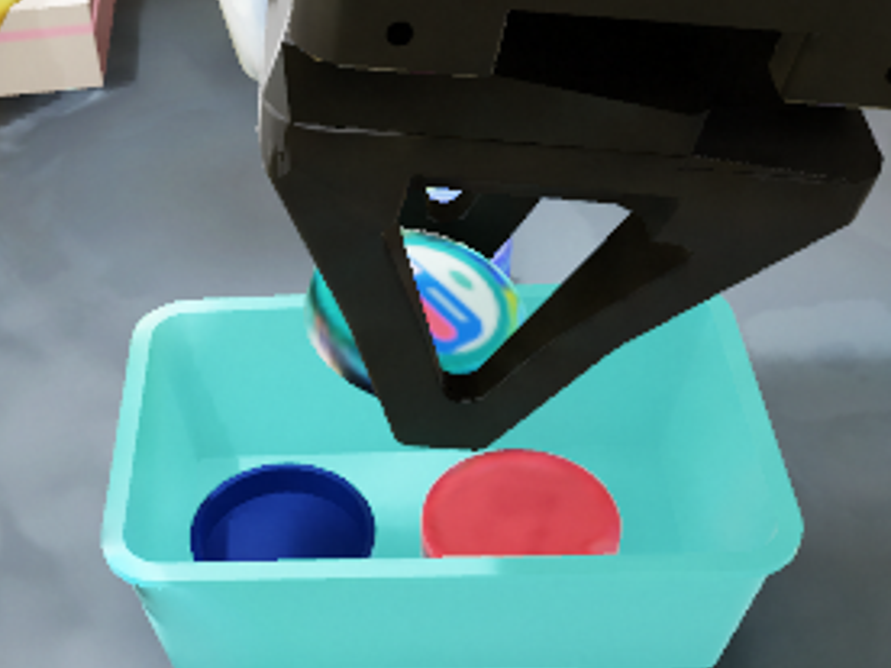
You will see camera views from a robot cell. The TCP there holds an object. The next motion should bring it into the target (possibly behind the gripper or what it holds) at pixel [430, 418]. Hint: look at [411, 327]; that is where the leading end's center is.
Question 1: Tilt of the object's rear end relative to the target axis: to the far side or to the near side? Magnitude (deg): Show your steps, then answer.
Leading end at [411, 327]
10 mm back along its center line: [428, 283]
If it were straight, that would be at [411, 279]
The difference has a component of 2.0 px to the near side
At about 3.98 px/mm, that's 2.0 / 3.98 = 0.5 mm
Its rear end leans asin(0.5 / 10) = 3° that way, so its leading end points to the far side
Final answer: 3° to the near side
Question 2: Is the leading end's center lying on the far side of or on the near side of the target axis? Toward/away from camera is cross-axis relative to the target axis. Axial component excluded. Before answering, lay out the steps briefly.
Leading end at [411, 327], target at [430, 418]
Gap along the axis ≈ 15.9 mm
Pushed straight in, it lands at [412, 396]
Its miss has a component of 21.6 px to the far side
Scale that way ≈ 4.09 px/mm
Offset = 21.6 / 4.09 = 5.3 mm
Final answer: far side
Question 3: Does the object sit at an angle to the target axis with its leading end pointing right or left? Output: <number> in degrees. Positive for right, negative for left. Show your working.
Leading end at [411, 327]
10 mm back along its center line: [428, 283]
If it were straight, that would be at [411, 279]
The difference has a component of 17.3 px right
At about 6.38 px/mm, that's 17.3 / 6.38 = 2.7 mm
Its rear end leans asin(2.7 / 10) = 16° that way, so its leading end points left
Final answer: -16
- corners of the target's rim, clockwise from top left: [153, 315], [705, 289], [788, 551], [118, 565]
